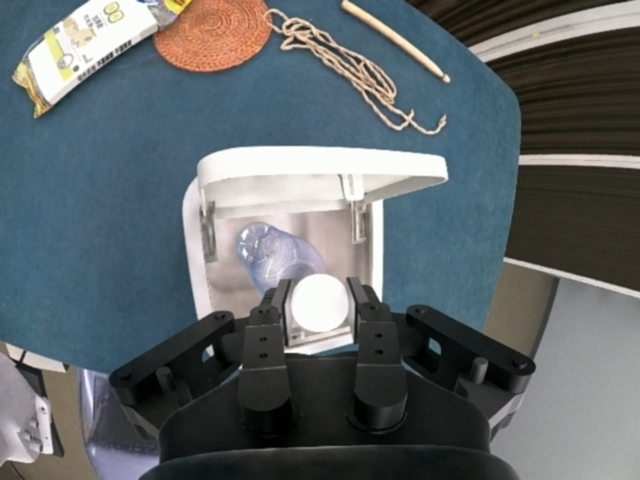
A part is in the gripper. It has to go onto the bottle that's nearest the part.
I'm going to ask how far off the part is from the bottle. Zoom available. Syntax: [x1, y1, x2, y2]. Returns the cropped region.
[230, 220, 350, 340]
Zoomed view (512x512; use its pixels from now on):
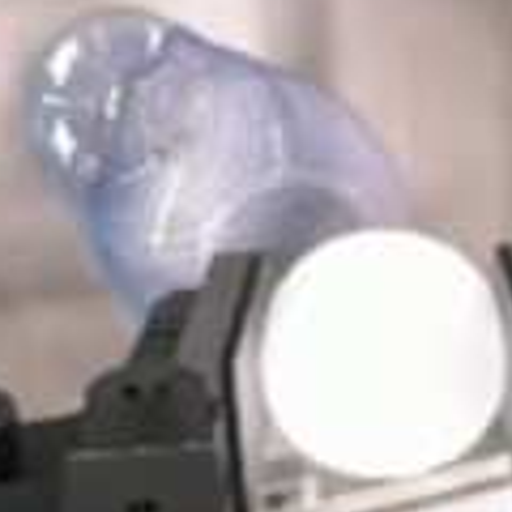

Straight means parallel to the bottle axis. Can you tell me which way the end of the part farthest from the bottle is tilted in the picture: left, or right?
Left

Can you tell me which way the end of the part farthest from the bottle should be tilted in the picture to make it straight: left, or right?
Right

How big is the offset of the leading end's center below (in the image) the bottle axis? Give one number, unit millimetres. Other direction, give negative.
0.5

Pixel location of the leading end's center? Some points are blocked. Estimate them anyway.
(383, 340)

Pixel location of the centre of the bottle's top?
(293, 261)

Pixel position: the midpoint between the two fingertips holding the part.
(383, 335)

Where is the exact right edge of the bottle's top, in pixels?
(383, 250)

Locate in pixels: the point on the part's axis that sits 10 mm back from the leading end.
(384, 373)

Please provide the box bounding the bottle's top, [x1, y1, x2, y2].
[199, 166, 382, 352]

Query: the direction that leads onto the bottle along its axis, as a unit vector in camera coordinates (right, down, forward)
[-0.39, -0.15, 0.91]

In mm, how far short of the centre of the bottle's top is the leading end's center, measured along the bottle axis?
35.3 mm

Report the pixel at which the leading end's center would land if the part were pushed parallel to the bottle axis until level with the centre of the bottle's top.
(296, 263)

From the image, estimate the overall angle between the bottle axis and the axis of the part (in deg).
22.4 deg
